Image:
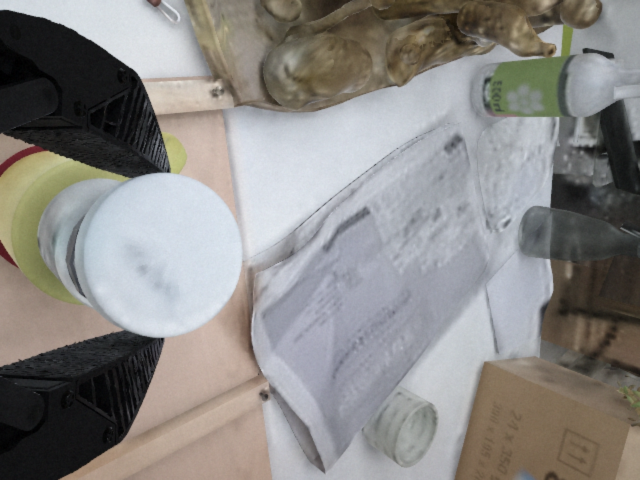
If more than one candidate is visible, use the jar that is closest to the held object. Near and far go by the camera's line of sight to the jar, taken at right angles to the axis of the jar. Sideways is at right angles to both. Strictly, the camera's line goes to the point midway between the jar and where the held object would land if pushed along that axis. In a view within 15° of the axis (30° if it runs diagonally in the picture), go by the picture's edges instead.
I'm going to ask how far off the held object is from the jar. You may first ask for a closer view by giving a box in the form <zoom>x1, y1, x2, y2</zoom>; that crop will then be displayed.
<zoom>0, 40, 340, 380</zoom>
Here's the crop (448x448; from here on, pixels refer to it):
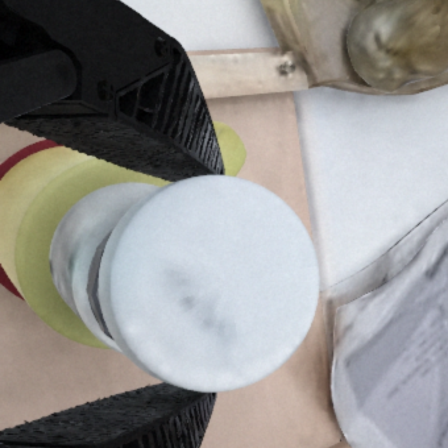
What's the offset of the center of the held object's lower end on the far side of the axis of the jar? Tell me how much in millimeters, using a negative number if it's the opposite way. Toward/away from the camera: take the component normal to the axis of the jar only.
-7
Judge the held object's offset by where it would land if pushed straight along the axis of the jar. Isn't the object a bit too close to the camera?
Yes
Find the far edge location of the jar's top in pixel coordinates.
(242, 321)
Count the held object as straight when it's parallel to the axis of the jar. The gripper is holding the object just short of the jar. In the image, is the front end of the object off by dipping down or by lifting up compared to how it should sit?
down
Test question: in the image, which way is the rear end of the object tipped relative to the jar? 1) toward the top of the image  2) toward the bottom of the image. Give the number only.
1
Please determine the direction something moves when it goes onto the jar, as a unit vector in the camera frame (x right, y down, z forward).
[-0.64, -0.19, 0.74]
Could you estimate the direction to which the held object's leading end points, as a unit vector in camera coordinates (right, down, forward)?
[-0.67, 0.01, 0.74]
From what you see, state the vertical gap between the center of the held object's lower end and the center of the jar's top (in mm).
33
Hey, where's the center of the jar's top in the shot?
(180, 285)
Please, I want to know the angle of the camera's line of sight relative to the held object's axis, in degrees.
23
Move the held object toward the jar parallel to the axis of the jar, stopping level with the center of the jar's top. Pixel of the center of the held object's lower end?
(172, 260)
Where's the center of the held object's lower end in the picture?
(212, 282)
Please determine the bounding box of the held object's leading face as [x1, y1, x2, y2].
[98, 178, 303, 388]
